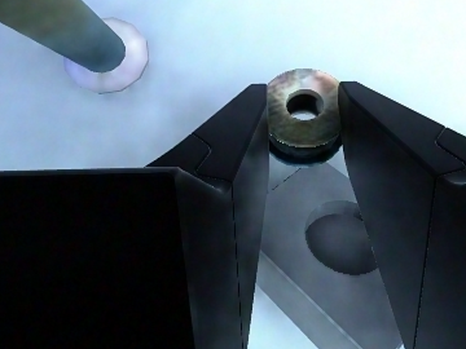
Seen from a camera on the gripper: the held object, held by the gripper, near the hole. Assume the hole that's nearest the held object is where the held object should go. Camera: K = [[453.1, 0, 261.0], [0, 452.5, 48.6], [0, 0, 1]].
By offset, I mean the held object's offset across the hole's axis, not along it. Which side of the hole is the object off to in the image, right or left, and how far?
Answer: Left, 16.9 mm
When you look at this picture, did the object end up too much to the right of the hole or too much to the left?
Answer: left
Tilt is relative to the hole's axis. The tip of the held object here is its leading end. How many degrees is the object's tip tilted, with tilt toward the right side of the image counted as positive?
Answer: 3°
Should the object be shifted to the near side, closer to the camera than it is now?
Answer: Yes
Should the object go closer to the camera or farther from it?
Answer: Closer
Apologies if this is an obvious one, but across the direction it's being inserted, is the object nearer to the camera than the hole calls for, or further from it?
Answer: further
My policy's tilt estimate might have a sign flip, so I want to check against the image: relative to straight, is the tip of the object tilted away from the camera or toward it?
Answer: The tip is tilted away from the camera.
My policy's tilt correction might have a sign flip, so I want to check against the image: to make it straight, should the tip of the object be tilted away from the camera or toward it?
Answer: The tip should be tilted toward the camera.
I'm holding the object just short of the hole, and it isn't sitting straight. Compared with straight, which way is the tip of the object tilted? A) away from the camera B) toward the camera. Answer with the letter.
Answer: A
